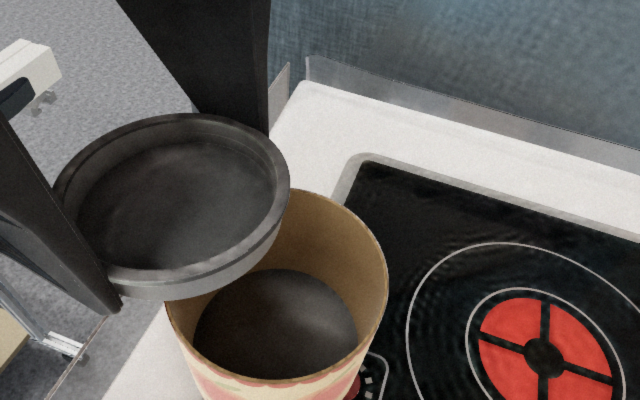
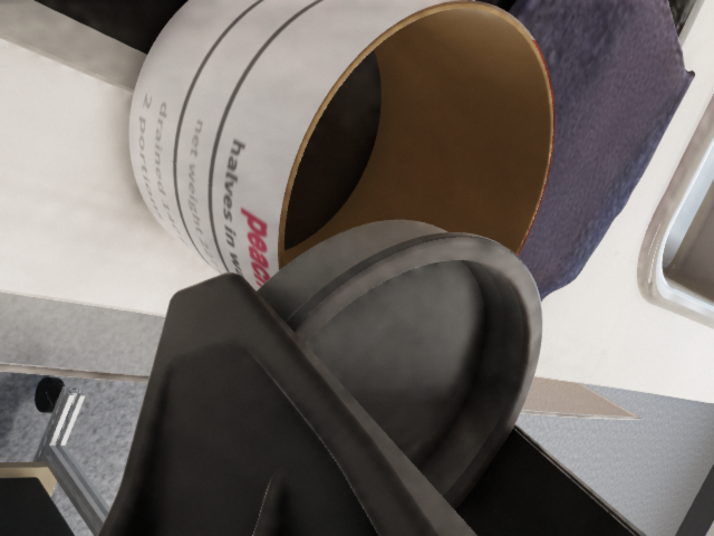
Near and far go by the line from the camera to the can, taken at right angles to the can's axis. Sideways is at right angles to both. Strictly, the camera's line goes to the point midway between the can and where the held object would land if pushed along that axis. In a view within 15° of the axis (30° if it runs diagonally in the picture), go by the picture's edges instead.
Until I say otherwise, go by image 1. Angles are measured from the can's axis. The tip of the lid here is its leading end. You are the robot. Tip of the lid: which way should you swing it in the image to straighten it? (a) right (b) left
b

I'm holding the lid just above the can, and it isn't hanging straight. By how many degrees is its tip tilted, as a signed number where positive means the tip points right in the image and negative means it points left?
2°

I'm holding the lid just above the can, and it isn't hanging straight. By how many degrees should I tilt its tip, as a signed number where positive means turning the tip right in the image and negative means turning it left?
-2°

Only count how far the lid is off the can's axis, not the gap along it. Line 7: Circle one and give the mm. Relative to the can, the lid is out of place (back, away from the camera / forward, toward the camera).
Back, away from the camera, 22.5 mm

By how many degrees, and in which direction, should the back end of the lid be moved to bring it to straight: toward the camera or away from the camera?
4°, toward the camera

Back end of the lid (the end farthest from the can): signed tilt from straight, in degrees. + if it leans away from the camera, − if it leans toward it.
4°

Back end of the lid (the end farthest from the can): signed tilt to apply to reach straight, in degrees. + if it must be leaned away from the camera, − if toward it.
-4°

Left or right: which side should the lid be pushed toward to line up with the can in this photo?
right
